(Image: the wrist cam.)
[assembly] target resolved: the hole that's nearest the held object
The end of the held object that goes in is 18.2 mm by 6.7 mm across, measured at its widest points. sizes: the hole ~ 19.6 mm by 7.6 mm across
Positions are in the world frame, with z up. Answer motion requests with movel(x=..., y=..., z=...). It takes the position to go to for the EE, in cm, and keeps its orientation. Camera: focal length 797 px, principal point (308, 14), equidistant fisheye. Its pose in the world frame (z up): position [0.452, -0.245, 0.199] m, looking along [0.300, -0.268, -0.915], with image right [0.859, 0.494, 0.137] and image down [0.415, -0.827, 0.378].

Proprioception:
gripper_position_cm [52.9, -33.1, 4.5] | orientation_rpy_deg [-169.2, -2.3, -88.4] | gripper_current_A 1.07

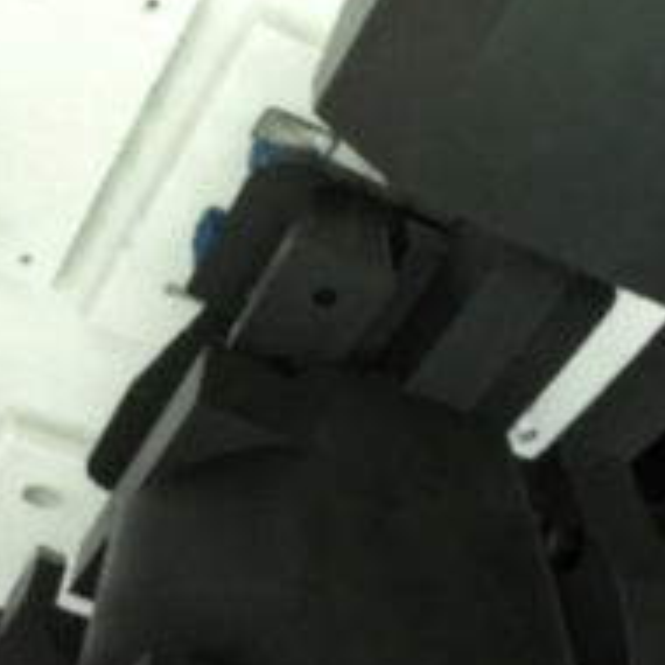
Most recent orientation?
[-169.2, -2.3, -88.4]

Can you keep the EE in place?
movel(x=52.9, y=-33.1, z=4.5)

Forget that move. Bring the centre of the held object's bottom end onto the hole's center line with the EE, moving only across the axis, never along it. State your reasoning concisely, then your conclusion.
Now at [52.9, -33.1, 4.5]
Move by [0.4, 0.2, 0.0]
x: 52.9 + 0.4 = 53.3
y: -33.1 + 0.2 = -32.9
z: 4.5 + 0.0 = 4.5
Answer: movel(x=53.3, y=-32.9, z=4.5)
